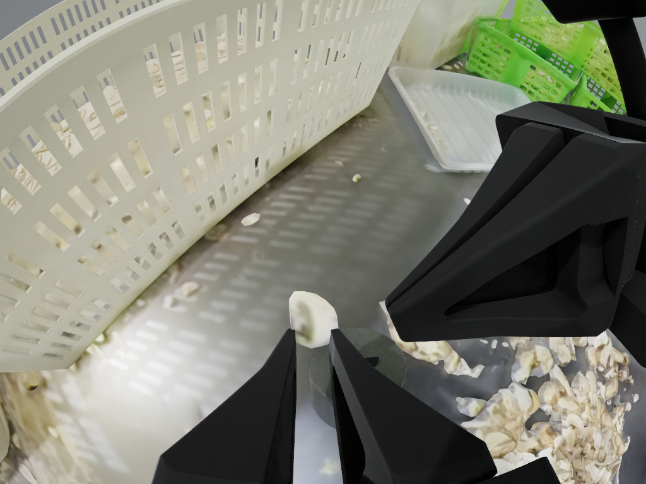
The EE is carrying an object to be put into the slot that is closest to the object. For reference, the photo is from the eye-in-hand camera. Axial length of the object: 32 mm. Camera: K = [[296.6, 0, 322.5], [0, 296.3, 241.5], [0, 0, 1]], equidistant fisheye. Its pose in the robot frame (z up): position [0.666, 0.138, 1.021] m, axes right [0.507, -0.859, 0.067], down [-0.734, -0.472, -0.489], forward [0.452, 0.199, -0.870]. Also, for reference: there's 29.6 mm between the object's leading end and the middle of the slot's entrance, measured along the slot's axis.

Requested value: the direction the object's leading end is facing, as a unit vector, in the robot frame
[-0.28, -0.38, -0.88]
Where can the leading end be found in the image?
[318, 346]
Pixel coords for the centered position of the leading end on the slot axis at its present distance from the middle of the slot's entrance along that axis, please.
[363, 325]
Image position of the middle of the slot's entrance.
[358, 363]
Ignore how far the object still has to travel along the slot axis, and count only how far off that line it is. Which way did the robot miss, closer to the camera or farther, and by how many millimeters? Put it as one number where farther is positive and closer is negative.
-12.4 mm
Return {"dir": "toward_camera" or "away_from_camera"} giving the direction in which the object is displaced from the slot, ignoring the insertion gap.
{"dir": "toward_camera"}
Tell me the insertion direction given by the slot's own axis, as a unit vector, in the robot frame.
[-0.37, -0.30, -0.88]
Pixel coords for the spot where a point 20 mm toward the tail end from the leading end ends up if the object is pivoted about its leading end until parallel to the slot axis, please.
[317, 312]
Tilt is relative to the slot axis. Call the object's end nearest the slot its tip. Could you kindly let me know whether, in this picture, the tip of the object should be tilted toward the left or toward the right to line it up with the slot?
The tip should be tilted toward the left.
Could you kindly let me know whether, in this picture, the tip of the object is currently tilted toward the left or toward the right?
The tip is tilted toward the right.
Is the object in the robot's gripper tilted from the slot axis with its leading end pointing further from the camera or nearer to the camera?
Further
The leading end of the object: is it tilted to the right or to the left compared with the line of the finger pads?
Right
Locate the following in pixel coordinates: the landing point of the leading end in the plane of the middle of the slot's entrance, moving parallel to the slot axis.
[319, 382]
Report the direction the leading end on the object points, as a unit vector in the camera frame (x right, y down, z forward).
[0.12, 0.82, 0.57]
